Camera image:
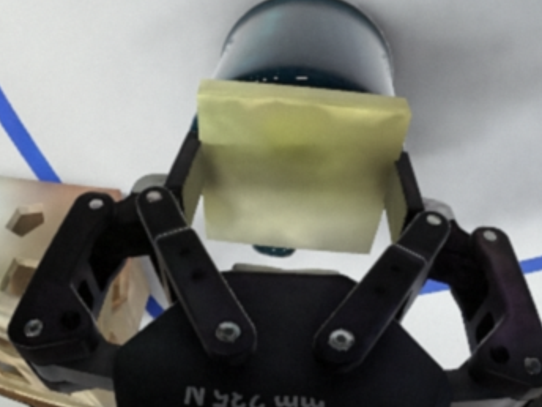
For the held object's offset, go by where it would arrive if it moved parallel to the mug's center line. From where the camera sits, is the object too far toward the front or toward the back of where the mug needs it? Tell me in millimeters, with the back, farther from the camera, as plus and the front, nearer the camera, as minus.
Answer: -4.4 mm
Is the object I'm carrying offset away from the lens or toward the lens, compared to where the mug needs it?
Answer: It's offset toward the lens.
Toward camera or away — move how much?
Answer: 4.4 mm away from the camera.
